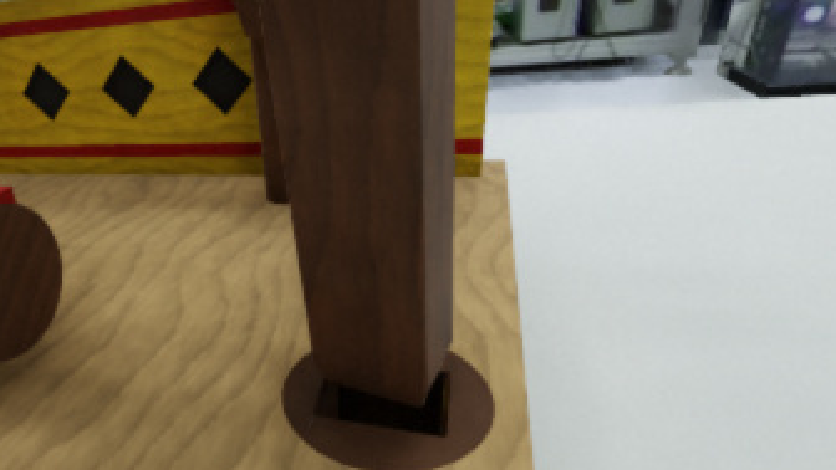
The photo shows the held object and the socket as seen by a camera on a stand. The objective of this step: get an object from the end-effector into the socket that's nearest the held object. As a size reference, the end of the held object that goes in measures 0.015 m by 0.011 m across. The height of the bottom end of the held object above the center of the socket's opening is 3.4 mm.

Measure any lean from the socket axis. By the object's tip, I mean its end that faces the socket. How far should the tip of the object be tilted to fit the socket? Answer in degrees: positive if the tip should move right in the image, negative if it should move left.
-3°
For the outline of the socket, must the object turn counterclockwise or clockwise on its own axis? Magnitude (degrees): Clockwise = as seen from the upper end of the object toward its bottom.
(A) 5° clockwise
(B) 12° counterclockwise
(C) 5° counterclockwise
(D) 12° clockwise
B
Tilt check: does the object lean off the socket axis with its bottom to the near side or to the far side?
far side
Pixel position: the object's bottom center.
[384, 373]
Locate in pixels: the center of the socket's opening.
[383, 392]
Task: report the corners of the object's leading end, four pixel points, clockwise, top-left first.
[351, 340], [445, 363], [423, 413], [323, 383]
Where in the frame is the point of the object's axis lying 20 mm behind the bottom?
[374, 247]
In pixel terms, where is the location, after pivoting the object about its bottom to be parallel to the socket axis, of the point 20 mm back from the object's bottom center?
[383, 240]
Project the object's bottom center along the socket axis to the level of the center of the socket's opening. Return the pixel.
[384, 393]
